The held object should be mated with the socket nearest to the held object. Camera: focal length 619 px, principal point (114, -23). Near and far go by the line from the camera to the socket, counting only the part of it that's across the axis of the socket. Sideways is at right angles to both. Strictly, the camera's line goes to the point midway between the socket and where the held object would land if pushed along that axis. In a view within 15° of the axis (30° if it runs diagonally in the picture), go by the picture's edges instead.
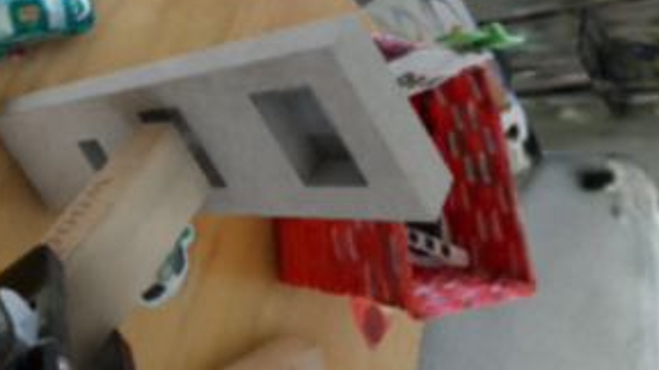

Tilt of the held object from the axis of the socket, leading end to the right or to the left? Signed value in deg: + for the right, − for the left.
-3

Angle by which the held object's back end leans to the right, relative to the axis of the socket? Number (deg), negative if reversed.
+3

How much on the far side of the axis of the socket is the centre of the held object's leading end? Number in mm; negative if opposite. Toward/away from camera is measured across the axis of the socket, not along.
0.0

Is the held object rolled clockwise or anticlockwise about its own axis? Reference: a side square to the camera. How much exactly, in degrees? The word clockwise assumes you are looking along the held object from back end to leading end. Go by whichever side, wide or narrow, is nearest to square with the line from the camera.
35 deg clockwise

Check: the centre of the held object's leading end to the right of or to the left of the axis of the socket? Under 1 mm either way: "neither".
neither

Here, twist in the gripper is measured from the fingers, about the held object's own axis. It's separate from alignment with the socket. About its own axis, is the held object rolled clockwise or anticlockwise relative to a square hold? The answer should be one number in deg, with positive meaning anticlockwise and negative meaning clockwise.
-4
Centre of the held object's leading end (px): (175, 154)
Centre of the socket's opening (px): (181, 148)
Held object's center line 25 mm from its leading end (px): (130, 215)
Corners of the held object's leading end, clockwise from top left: (139, 122), (173, 120), (213, 187), (177, 185)
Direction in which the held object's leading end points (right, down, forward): [0.57, -0.50, 0.65]
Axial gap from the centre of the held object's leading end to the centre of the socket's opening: 2.9 mm
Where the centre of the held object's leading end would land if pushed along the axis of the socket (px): (180, 148)
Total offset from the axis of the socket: 0.1 mm
